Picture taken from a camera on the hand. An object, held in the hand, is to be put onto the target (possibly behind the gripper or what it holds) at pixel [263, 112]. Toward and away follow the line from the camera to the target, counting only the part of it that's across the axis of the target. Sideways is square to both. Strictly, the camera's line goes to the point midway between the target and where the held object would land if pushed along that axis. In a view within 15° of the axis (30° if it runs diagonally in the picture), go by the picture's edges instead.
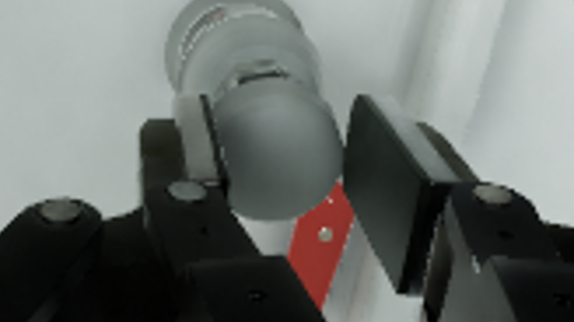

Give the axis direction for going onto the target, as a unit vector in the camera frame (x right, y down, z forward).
[0.04, -0.31, 0.95]

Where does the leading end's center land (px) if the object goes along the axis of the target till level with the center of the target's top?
(249, 106)

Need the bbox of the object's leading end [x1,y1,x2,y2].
[195, 77, 338, 210]

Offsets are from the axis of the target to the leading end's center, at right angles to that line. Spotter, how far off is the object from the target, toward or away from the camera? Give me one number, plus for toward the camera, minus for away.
+3 mm

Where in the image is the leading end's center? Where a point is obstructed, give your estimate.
(267, 146)

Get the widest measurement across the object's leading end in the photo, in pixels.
146 px

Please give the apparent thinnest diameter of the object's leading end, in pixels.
129 px

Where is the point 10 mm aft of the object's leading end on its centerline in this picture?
(276, 166)

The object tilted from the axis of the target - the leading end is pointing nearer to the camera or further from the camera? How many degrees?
Nearer, 6°
